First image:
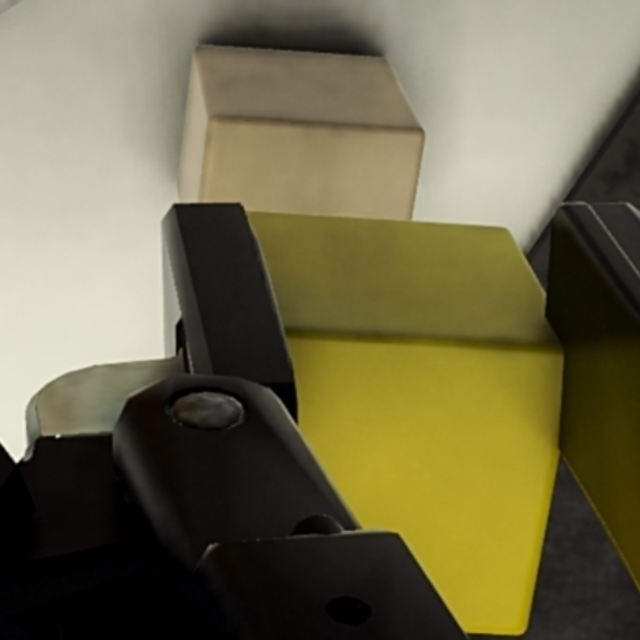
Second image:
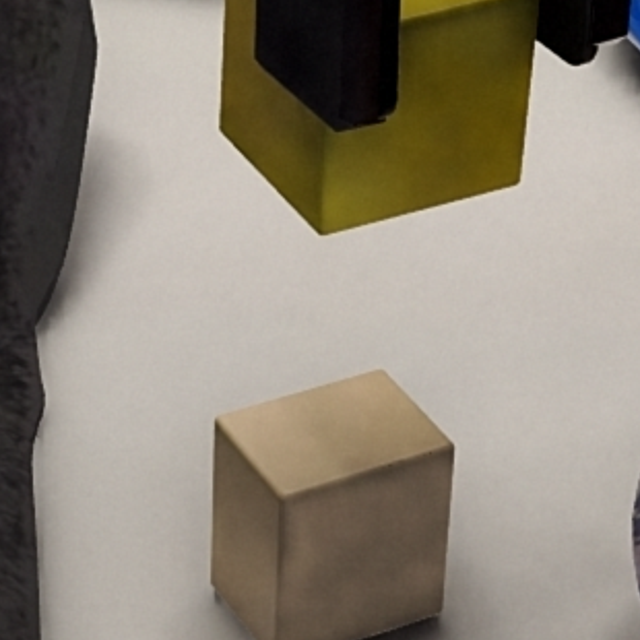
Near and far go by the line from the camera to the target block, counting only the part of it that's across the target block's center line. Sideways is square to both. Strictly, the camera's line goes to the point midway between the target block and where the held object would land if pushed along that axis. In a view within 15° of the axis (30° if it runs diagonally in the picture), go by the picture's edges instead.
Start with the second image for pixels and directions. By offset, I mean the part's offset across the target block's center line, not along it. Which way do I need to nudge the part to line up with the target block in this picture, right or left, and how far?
Left, 4 mm
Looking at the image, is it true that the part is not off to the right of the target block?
No
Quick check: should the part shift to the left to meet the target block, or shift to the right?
It should shift to the left.
